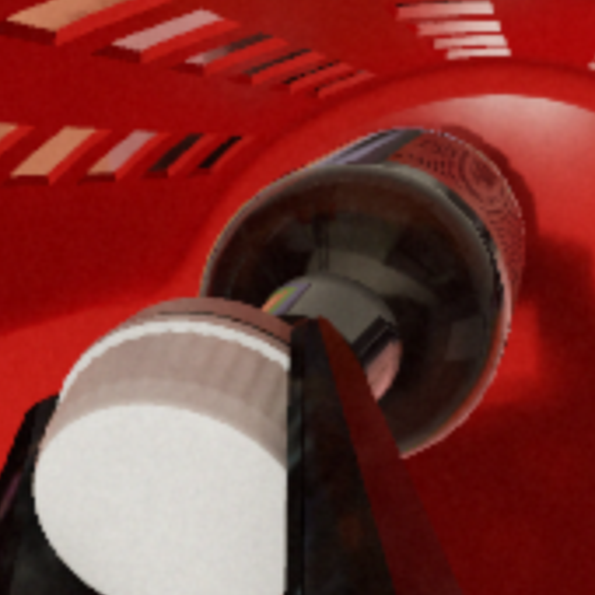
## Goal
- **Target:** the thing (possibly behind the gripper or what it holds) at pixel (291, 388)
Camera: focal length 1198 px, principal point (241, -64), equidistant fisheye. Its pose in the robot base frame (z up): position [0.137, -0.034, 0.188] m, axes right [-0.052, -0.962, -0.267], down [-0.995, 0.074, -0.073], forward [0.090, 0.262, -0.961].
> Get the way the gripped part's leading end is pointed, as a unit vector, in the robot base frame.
[0.27, 0.04, -0.96]
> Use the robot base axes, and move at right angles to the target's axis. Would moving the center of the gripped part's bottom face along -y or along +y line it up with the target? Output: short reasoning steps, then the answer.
Move right ≈ 2.9 mm, along [-0.05, -1.00, 0.00]
Move toward the bottom of the picture ≈ 2.3 mm, along [-1.00, 0.05, 0.00]
y: 2.9 × -1.0 + 2.3 × 0.05 = -2.8 mm
=> -y
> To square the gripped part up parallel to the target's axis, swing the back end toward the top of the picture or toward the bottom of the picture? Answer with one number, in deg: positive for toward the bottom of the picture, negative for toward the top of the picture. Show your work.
Leading end at (216, 408)
10 mm back along its center line: (186, 479)
If it were straight, that would be at (177, 447)
The difference has a component of 32.7 px toward the bottom of the picture
At about 12.39 px/mm, that's 32.7 / 12.39 = 2.6 mm
Its back end leans asin(2.6 / 10) = 15° that way, so its leading end points toward the top of the picture
=> -15
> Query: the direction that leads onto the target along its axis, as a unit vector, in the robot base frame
[0.00, 0.00, -1.00]
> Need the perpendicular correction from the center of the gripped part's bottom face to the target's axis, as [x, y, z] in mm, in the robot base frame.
[-2.4, -2.8, 0.0]
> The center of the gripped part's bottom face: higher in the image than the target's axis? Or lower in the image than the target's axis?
Higher
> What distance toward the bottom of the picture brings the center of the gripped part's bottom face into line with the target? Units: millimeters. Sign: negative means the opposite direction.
2.3
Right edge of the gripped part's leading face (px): (348, 414)
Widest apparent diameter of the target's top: 158 px
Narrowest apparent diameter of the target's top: 144 px
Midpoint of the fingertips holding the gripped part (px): (189, 365)
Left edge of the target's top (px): (214, 383)
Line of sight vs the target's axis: 22°
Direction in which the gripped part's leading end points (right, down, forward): [0.20, -0.19, 0.96]
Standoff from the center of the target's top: 13.8 mm
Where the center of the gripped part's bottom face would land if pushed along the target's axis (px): (260, 363)
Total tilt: 16°
